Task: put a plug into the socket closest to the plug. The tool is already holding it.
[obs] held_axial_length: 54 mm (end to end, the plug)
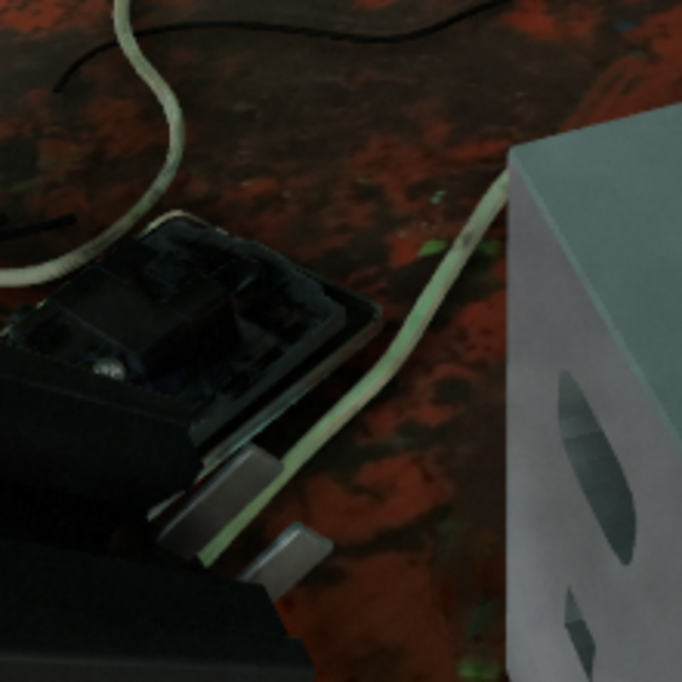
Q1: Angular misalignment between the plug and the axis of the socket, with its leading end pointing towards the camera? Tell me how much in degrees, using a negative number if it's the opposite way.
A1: 18
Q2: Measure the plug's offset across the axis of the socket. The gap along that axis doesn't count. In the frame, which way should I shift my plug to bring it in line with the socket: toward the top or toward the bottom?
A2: bottom
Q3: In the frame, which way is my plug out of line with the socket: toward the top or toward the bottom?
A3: top
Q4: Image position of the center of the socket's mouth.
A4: [594, 466]
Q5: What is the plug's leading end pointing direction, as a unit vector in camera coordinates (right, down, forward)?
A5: [0.70, -0.66, -0.29]
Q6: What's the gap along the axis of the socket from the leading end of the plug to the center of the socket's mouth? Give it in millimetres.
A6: 32.9 mm
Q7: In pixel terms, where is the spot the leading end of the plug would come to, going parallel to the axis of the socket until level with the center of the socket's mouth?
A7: [588, 417]
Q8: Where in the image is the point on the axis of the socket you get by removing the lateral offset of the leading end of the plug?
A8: [303, 540]
